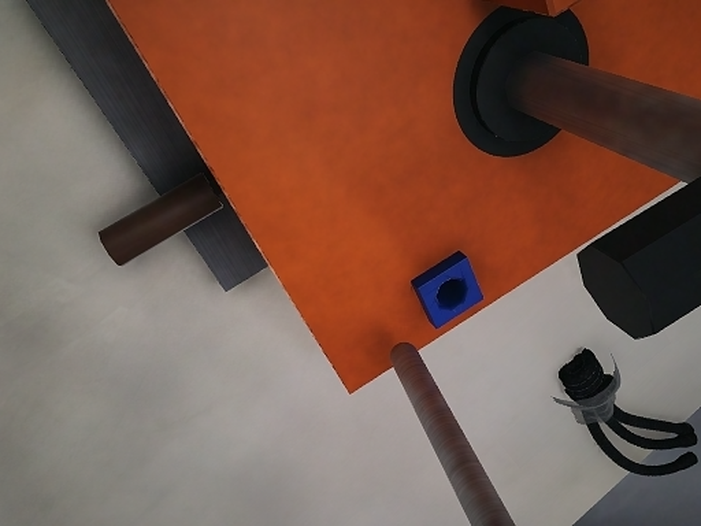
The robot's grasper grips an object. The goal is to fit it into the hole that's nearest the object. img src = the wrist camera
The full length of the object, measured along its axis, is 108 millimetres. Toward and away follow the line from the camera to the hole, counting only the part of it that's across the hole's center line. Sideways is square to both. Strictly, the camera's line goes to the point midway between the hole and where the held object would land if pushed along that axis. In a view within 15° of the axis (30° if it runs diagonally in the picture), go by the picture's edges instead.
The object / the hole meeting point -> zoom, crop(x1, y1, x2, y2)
crop(260, 200, 510, 450)
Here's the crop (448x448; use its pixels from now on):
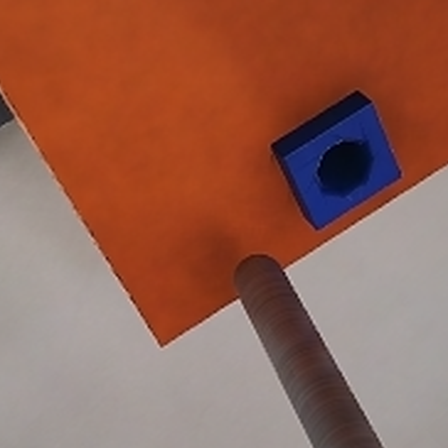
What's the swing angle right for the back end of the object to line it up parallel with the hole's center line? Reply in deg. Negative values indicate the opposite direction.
7
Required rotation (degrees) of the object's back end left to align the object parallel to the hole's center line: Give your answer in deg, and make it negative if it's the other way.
-7
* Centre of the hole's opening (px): x=344, y=168
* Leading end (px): x=251, y=265
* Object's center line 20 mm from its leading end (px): x=293, y=345
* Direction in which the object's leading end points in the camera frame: [-0.24, -0.47, 0.85]
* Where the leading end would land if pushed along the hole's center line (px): x=236, y=247
